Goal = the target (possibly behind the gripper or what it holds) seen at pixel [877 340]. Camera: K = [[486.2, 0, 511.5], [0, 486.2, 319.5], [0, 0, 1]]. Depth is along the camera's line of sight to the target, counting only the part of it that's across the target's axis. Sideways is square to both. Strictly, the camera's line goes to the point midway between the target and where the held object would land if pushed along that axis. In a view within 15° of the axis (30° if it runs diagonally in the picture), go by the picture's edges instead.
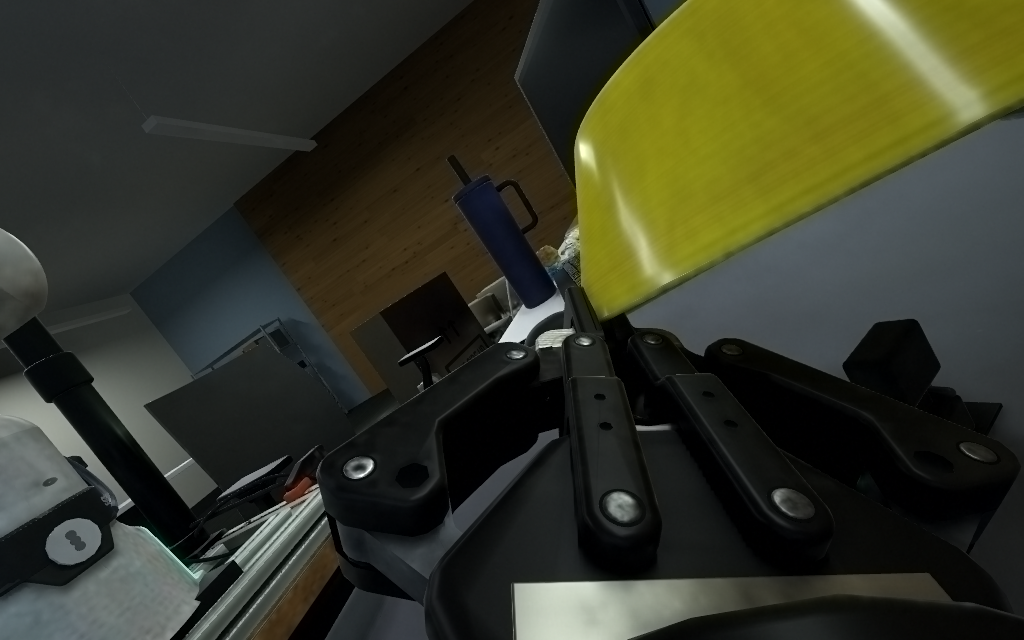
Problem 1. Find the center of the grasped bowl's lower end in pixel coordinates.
[816, 213]
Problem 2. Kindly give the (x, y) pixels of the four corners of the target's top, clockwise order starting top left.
[873, 320], [917, 315], [883, 363], [838, 364]
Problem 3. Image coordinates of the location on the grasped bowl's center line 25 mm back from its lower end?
[779, 150]
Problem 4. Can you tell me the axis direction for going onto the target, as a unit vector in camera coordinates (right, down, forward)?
[0.54, 0.83, 0.14]
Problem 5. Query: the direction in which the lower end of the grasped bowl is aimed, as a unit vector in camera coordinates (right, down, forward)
[0.46, 0.89, -0.09]
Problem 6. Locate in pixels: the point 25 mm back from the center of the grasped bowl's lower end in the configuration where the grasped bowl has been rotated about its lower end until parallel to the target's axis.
[782, 148]
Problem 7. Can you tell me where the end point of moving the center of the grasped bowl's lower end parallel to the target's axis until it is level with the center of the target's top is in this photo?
[884, 341]
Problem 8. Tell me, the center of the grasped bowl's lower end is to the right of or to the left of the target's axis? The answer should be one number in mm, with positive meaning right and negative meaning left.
2
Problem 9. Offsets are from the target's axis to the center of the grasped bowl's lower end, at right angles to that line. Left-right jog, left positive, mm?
2 mm
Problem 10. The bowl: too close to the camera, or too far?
Too close
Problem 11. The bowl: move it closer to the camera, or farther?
Farther
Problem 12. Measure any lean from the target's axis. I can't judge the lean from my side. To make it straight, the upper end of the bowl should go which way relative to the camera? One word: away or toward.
toward
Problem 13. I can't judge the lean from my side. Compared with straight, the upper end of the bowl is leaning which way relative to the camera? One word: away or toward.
away
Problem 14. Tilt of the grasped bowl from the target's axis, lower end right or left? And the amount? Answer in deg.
2.4° right
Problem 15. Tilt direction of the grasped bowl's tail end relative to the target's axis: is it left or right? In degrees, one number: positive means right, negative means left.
-2.4
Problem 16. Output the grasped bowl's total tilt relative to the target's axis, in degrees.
14.8
